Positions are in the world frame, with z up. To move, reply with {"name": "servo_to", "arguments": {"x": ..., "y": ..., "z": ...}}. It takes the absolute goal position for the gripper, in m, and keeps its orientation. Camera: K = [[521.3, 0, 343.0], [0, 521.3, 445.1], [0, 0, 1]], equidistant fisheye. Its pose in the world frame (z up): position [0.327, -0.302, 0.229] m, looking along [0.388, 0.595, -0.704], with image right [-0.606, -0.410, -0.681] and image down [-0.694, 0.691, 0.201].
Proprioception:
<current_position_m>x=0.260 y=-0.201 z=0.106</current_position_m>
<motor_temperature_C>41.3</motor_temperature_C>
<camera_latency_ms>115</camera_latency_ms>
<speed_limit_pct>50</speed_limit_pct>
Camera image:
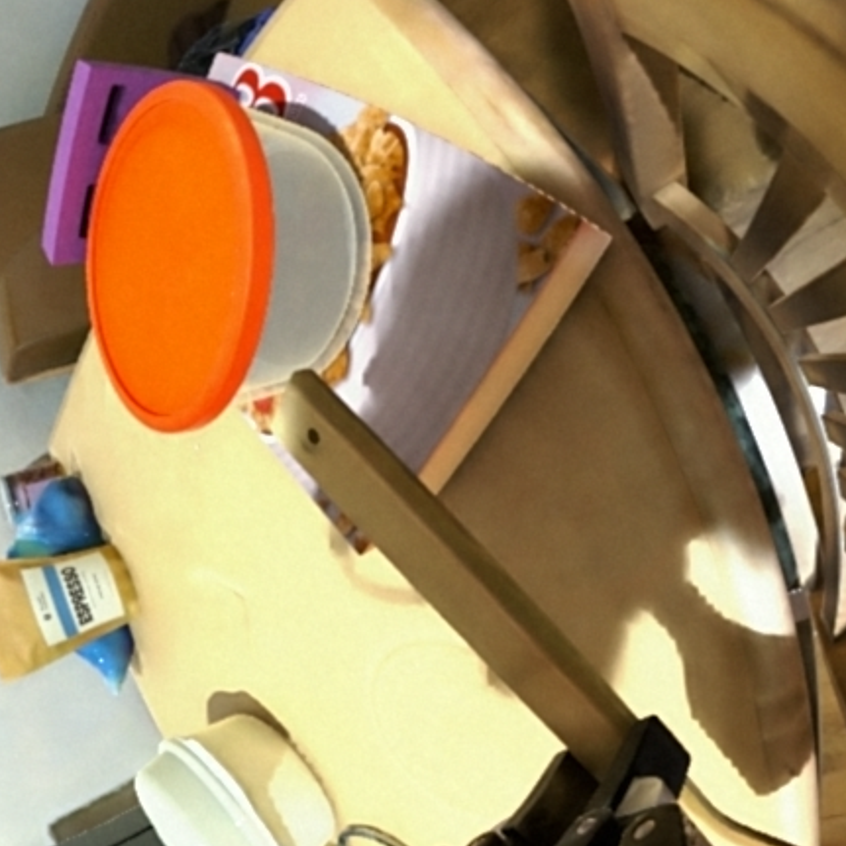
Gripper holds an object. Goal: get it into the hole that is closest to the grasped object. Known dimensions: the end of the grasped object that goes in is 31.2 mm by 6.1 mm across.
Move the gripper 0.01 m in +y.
{"name": "servo_to", "arguments": {"x": 0.260, "y": -0.191, "z": 0.106}}
